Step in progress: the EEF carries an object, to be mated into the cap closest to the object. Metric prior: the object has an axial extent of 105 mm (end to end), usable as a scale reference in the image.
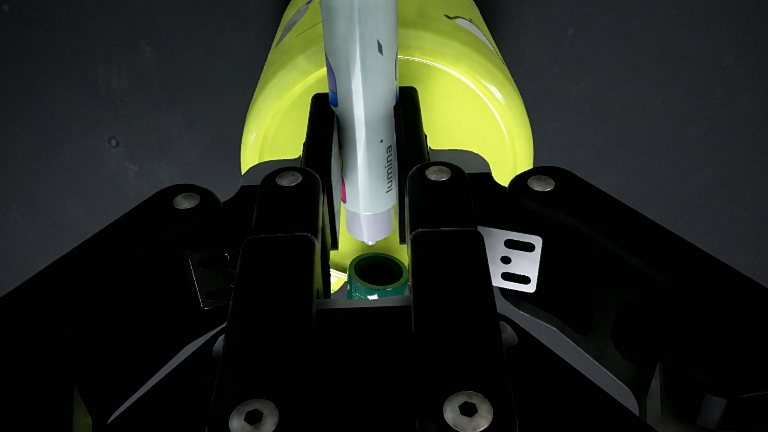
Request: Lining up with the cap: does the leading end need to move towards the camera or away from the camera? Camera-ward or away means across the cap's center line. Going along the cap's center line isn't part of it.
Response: away
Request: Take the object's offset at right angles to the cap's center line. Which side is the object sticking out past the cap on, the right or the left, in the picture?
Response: left
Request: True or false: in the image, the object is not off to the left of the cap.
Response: False
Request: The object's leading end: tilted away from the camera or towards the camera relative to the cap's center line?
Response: away
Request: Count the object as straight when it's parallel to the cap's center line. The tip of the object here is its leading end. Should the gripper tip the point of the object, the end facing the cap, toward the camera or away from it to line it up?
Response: Toward the camera
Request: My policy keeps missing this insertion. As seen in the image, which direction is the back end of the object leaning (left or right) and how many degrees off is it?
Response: Left, 6.8 degrees
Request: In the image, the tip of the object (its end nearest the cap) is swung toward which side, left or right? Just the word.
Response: right
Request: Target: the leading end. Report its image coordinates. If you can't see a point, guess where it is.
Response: (371,242)
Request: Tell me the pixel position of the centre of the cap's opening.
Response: (378,270)
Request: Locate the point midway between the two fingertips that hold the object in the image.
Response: (366,125)
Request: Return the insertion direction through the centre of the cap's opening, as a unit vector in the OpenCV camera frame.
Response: [-0.11, 0.84, 0.54]
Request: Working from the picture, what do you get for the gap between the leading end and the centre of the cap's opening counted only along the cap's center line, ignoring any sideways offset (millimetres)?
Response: 12
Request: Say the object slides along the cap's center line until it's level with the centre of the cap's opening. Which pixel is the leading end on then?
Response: (366,275)
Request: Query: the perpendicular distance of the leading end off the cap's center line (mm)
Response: 5
